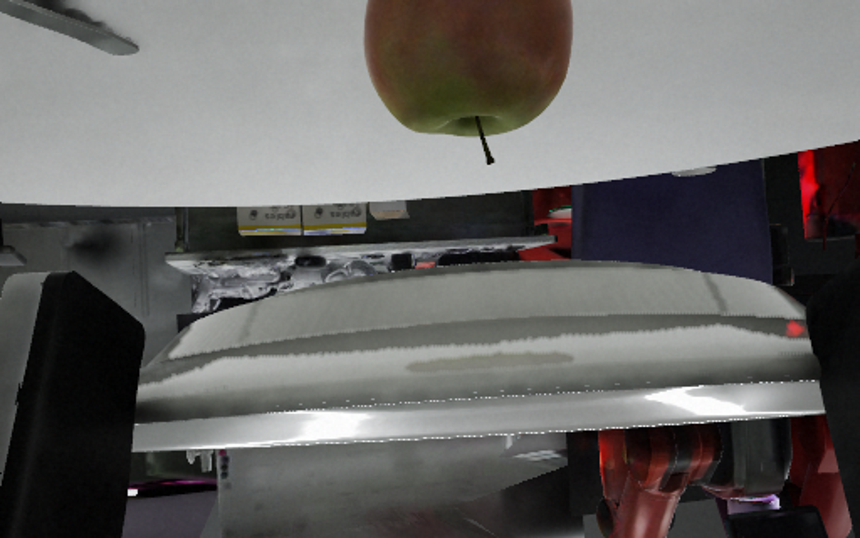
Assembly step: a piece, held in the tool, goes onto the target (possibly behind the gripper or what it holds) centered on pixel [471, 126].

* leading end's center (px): [476, 320]
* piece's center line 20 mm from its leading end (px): [481, 389]
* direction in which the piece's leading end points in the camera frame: [-0.05, -0.97, 0.24]
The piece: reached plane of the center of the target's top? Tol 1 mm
no
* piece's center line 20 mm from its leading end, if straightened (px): [481, 389]
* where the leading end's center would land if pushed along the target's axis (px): [460, 109]
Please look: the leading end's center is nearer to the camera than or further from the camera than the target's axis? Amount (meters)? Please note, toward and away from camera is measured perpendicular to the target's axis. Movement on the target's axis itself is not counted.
Can't tell exactly from this view: somewhere between 0.0280 m nearer and 0.0170 m nearer. A closer look or another angle would help.
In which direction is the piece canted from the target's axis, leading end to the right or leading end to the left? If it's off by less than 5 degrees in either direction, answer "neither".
neither
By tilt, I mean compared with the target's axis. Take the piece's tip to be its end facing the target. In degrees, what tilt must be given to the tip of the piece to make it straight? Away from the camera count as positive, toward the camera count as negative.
-11.6°
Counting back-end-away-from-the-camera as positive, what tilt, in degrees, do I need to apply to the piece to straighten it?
11.6 degrees
